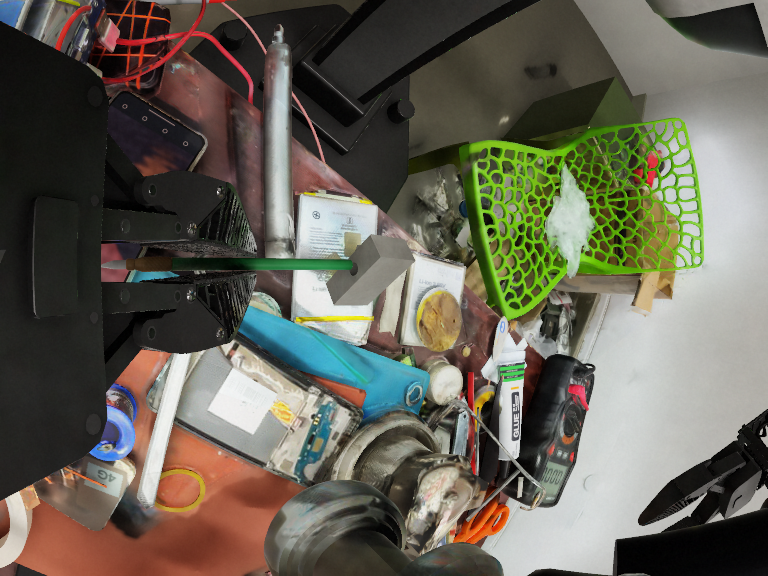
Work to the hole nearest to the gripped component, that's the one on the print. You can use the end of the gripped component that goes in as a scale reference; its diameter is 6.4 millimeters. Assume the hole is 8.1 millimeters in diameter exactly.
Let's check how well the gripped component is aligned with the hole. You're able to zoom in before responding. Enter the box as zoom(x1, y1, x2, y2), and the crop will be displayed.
zoom(280, 210, 380, 310)
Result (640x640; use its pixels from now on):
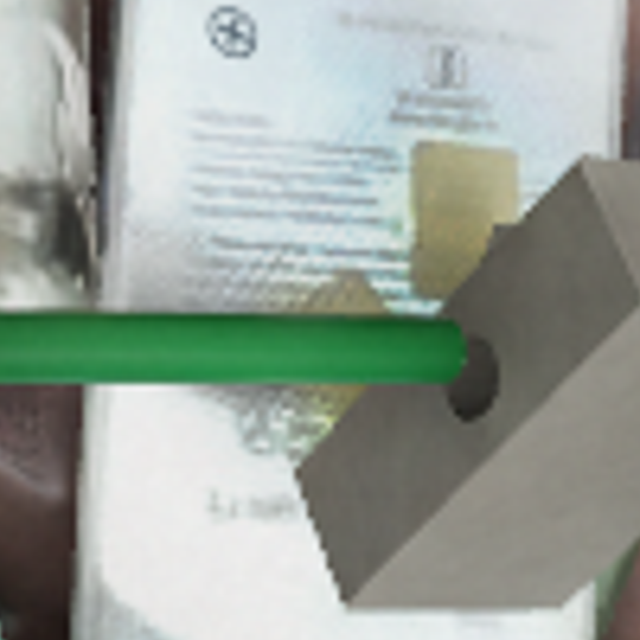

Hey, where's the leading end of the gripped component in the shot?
(448, 350)

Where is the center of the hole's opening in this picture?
(471, 377)

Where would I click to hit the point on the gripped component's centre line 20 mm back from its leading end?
(278, 348)

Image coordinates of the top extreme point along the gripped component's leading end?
(449, 316)

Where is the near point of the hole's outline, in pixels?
(498, 380)

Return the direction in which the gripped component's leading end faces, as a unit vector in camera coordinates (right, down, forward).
[0.71, -0.03, 0.70]

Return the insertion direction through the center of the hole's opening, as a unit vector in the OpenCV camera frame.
[0.71, 0.03, 0.70]

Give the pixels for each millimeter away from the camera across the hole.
6.8

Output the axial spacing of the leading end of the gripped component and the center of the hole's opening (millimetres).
2

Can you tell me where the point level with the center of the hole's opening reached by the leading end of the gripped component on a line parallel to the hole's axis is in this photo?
(461, 351)

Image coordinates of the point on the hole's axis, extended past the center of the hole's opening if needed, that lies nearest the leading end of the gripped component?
(457, 376)

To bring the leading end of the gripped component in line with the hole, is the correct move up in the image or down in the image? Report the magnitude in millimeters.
2 mm down

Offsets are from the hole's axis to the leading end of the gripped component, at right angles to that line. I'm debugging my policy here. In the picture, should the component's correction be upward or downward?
Downward

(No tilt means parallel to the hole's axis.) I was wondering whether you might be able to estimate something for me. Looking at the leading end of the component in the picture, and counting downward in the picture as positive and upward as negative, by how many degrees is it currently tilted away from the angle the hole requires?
-3°

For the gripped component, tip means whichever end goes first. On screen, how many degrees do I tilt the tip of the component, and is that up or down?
3°, down

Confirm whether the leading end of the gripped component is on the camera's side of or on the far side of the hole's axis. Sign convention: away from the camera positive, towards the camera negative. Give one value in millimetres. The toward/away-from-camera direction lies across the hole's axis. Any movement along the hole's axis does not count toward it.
2

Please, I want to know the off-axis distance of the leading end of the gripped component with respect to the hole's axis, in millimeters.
3

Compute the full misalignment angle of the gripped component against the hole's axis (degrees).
3
